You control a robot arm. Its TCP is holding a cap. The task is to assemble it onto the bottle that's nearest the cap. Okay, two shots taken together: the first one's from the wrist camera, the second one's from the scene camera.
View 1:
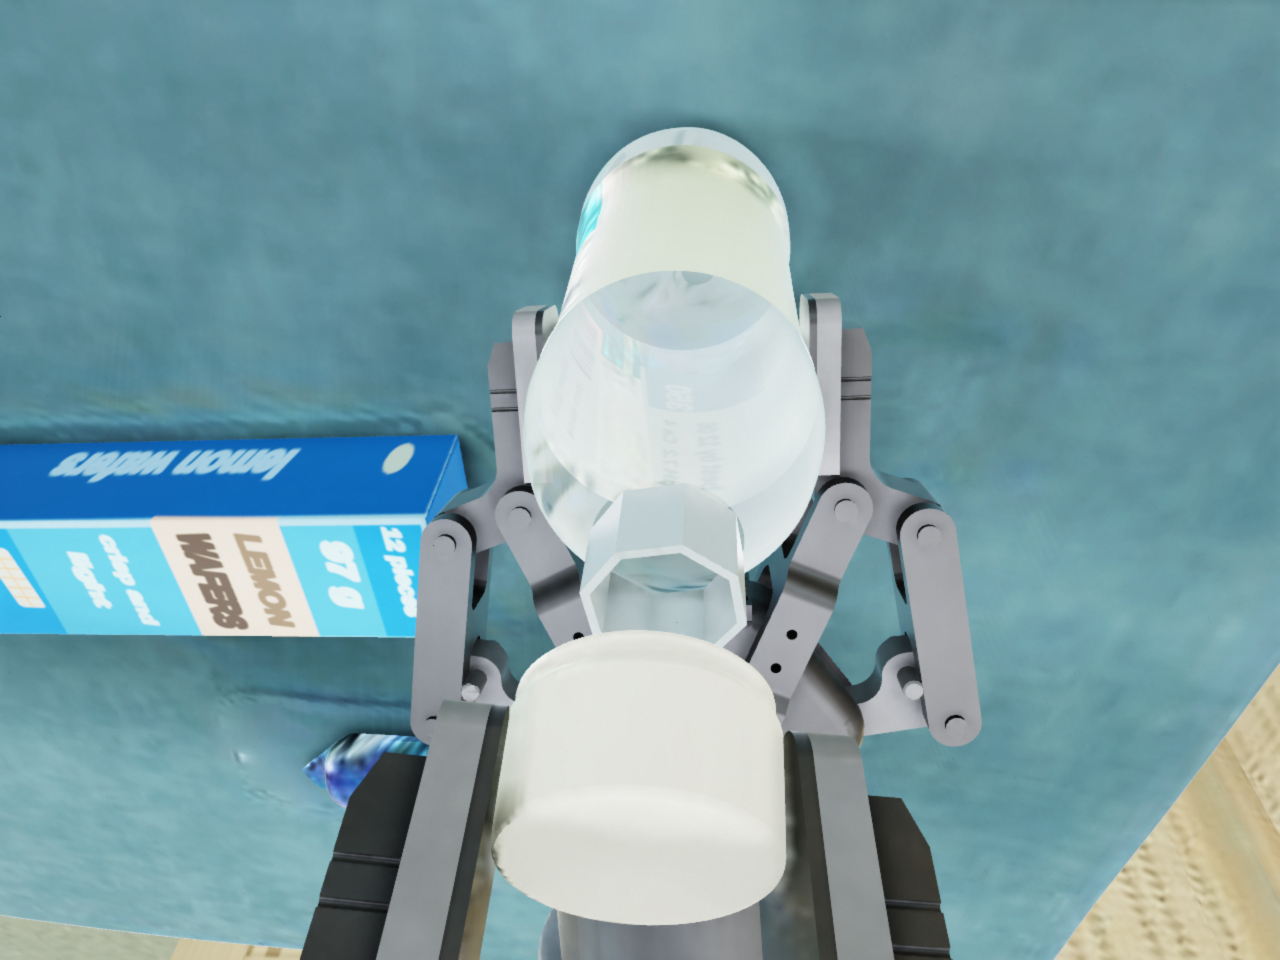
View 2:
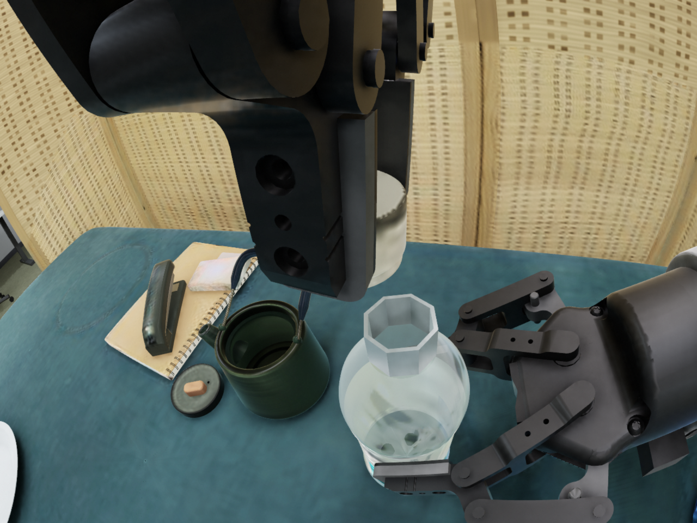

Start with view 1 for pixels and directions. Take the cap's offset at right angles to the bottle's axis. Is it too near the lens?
Yes
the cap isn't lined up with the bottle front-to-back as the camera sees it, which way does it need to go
back, away from the camera
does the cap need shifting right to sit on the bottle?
yes
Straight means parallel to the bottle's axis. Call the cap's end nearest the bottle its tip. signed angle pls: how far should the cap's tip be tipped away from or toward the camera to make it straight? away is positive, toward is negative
+7.3°
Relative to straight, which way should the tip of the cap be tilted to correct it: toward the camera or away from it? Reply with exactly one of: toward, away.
away
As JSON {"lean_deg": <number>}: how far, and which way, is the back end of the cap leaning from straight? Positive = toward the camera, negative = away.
{"lean_deg": -7.3}
